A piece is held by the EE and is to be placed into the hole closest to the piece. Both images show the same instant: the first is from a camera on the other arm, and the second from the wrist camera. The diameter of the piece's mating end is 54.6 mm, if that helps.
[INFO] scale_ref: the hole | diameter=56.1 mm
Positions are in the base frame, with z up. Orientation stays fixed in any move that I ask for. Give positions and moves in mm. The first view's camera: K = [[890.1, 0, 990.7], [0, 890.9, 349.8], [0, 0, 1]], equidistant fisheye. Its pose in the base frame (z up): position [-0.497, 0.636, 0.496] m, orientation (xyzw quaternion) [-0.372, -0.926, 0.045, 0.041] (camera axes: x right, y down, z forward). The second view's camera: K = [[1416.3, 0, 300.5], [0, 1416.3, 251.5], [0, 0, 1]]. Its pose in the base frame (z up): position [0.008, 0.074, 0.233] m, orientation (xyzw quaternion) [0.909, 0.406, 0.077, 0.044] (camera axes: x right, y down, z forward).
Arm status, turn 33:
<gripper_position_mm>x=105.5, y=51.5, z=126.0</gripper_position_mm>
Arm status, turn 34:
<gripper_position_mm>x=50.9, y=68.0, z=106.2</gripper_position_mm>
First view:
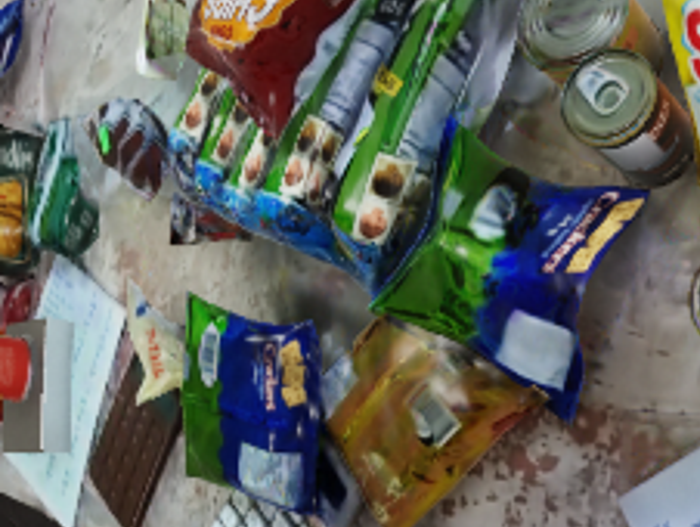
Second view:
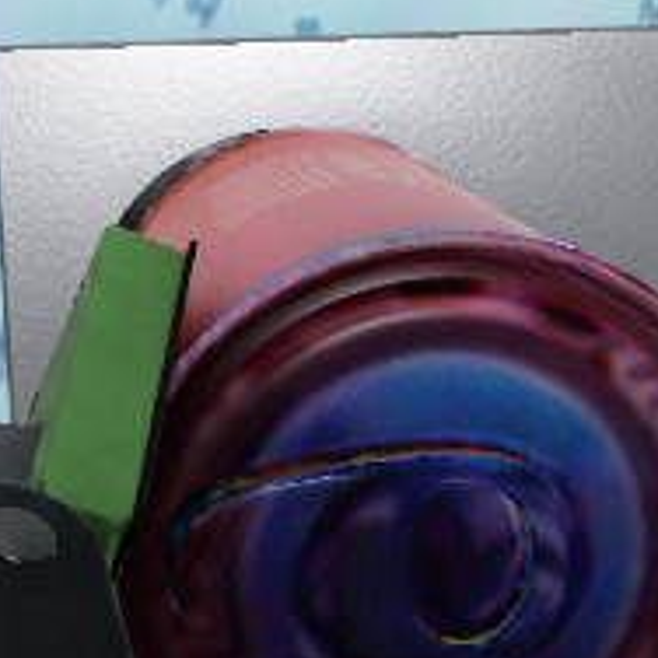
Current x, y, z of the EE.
x=50.9, y=68.0, z=106.2
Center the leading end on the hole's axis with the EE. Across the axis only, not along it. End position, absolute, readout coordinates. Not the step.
x=50.2, y=65.0, z=106.2
